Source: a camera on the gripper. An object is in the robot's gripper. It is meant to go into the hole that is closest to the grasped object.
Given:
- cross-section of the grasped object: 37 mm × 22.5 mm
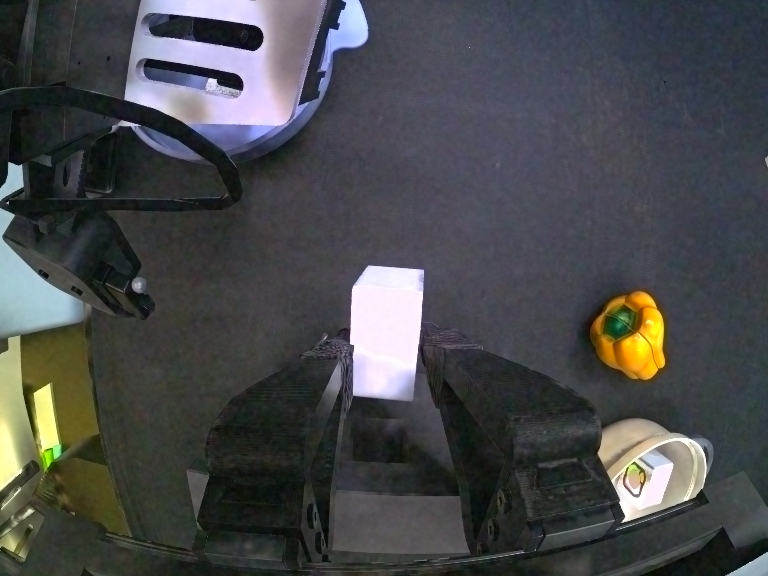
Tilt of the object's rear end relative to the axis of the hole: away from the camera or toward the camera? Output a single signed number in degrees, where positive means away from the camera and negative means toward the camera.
-8
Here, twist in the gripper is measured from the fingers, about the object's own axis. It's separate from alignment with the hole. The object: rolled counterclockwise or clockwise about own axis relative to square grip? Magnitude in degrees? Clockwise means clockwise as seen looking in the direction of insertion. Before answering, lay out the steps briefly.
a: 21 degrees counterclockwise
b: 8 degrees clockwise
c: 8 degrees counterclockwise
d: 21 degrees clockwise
Across its leading end, its midline runs from (357, 373) to (414, 379)
Square in the fingers, that would run from (357, 375) to (414, 377)
So it's rolled about 8° clockwise
Answer: b
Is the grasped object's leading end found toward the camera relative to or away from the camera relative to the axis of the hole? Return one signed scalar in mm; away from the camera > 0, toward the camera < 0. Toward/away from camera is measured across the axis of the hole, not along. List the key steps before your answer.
Leading end at (385, 376), hole at (378, 438)
Gap along the axis ≈ 27.7 mm
Pushed straight in, it lands at (382, 440)
Its miss has a component of 2.3 px toward the camera
Scale that way ≈ 1.15 px/mm
Offset = 2.3 / 1.15 = 2.0 mm
Answer: -2.0
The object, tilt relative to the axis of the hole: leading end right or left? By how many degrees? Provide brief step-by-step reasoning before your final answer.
Leading end at (385, 376)
30 mm back along its center line: (390, 301)
If it were straight, that would be at (390, 298)
The difference has a component of 0.8 px right
At about 2.79 px/mm, that's 0.8 / 2.79 = 0.3 mm
Its rear end leans asin(0.3 / 30) = 1° that way, so its leading end points left
Answer: 1 degree left
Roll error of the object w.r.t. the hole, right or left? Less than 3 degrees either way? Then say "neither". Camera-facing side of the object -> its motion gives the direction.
left
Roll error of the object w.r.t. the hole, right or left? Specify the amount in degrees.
5 degrees left
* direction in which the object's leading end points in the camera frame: [-0.06, 0.97, 0.25]
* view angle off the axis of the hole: 62 degrees
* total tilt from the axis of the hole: 8 degrees
